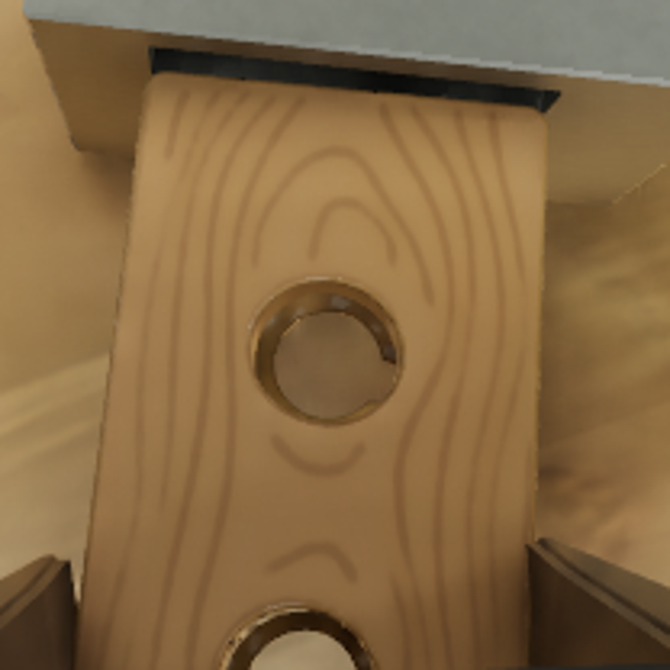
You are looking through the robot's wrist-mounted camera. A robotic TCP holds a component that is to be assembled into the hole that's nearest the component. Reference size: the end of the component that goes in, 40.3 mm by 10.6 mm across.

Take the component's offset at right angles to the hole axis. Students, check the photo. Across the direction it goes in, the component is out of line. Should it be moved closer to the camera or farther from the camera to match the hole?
Closer
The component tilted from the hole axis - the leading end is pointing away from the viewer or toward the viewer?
away
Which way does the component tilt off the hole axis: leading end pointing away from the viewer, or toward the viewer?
away
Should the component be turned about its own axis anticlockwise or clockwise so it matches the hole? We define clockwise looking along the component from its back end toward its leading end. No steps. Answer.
clockwise
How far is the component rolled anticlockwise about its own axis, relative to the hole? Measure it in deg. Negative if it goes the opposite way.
4
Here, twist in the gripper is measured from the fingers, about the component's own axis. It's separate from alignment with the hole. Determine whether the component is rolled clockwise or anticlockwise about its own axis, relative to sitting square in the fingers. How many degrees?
0°
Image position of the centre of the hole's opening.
(352, 82)
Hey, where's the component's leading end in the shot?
(345, 95)
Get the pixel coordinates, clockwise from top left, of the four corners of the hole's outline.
(147, 46), (565, 90), (543, 116), (151, 74)
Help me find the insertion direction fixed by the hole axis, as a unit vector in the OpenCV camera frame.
[0.10, -0.97, 0.20]
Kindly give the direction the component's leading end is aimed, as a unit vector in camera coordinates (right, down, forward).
[0.09, -0.94, 0.33]
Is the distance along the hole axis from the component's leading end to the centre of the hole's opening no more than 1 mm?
yes
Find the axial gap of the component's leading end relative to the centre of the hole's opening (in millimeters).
0.9
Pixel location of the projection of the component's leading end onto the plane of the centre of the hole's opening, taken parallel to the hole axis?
(346, 87)
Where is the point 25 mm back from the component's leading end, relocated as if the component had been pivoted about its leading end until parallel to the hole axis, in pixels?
(322, 340)
